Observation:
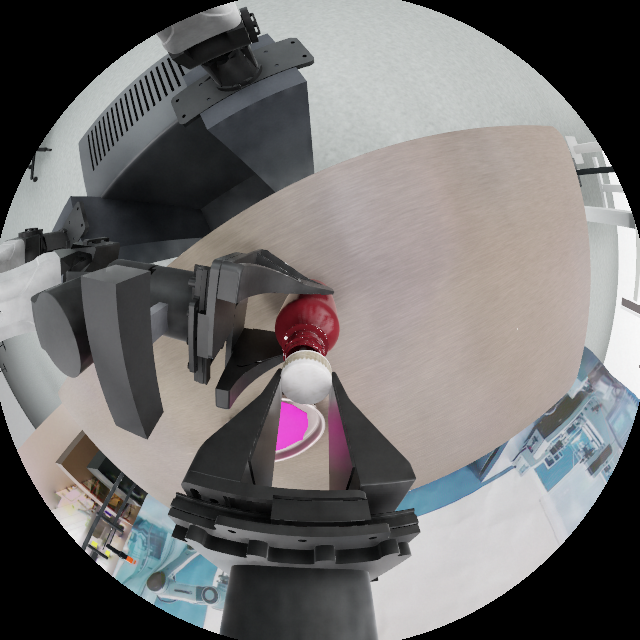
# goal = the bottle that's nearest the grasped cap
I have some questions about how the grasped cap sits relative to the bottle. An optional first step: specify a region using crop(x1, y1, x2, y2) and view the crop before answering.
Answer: crop(250, 310, 350, 410)
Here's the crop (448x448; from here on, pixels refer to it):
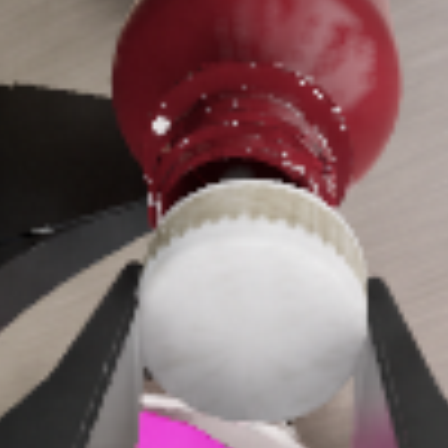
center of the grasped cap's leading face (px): (254, 276)
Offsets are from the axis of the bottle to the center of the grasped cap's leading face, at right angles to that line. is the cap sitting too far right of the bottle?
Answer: yes
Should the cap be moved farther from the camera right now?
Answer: No
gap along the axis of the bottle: 6 mm
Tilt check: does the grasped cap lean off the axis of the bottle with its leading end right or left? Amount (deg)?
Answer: 0°
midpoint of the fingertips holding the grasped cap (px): (261, 308)
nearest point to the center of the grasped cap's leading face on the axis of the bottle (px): (235, 247)
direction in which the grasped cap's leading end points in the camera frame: [0.00, -0.33, 0.94]
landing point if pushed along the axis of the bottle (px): (256, 254)
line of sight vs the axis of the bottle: 31°
